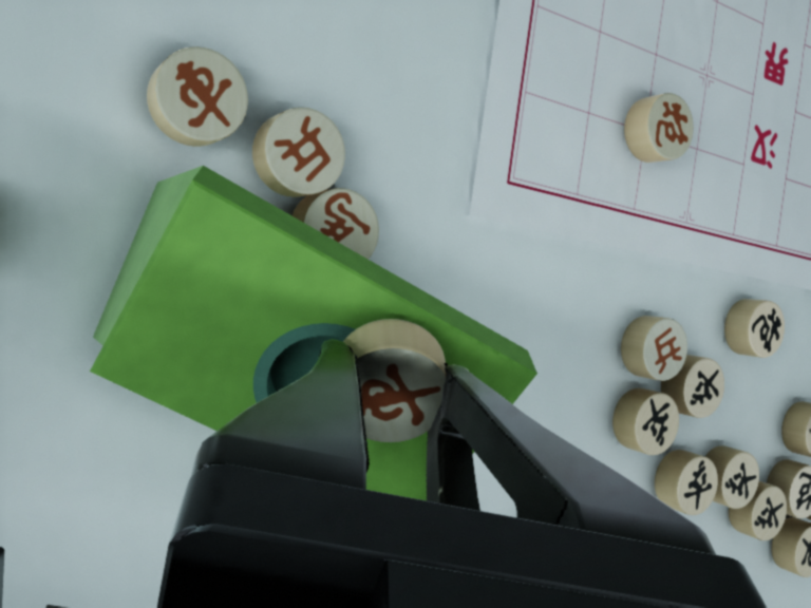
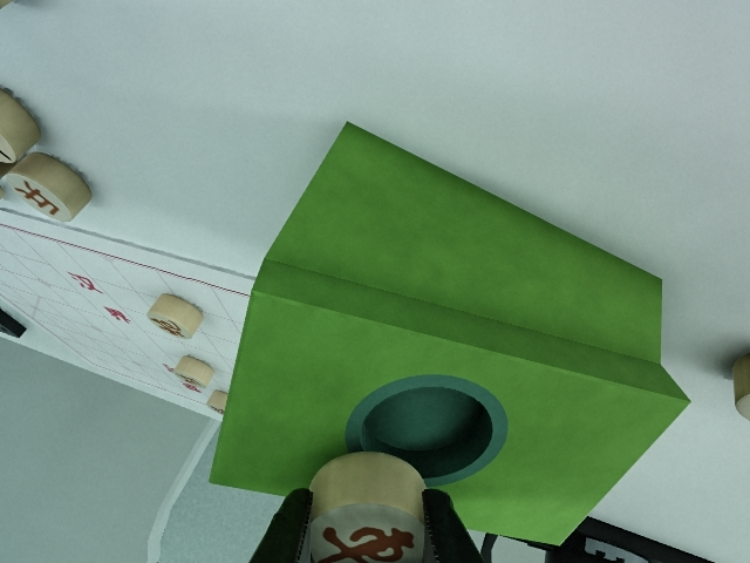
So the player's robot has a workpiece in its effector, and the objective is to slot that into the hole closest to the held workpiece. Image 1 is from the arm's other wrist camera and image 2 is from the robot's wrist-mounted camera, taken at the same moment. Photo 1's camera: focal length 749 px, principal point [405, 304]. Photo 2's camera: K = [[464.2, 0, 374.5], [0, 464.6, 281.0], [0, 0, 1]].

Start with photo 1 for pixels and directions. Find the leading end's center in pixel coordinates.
[389, 364]
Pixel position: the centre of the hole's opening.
[326, 387]
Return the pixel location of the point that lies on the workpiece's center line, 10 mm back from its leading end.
[391, 390]
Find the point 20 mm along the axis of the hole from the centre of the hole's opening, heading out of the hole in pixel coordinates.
[321, 437]
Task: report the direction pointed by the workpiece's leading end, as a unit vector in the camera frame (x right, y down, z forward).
[-0.06, -0.49, 0.87]
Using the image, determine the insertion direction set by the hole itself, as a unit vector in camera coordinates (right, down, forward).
[-0.05, -0.42, 0.91]
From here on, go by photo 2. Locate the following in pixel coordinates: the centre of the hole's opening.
[426, 435]
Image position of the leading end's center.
[368, 492]
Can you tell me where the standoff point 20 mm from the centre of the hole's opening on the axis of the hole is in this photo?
[439, 530]
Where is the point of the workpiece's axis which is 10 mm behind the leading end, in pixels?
[367, 536]
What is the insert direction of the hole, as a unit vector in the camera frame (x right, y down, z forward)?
[-0.02, -0.51, 0.86]
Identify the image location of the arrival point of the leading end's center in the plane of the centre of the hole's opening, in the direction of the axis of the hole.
[367, 473]
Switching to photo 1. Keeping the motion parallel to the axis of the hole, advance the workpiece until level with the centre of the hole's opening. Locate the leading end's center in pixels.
[388, 354]
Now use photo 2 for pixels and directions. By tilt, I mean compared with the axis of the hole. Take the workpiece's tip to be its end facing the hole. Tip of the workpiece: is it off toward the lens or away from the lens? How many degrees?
Away from the lens, 5°
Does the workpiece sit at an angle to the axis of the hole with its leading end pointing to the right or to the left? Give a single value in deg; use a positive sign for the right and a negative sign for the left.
1
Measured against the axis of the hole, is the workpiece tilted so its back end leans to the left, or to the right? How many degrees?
1° left
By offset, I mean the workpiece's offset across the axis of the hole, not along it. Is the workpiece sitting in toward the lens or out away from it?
out
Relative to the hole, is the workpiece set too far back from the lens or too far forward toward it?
Too far back from the lens, 11 mm.
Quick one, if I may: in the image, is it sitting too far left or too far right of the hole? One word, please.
left
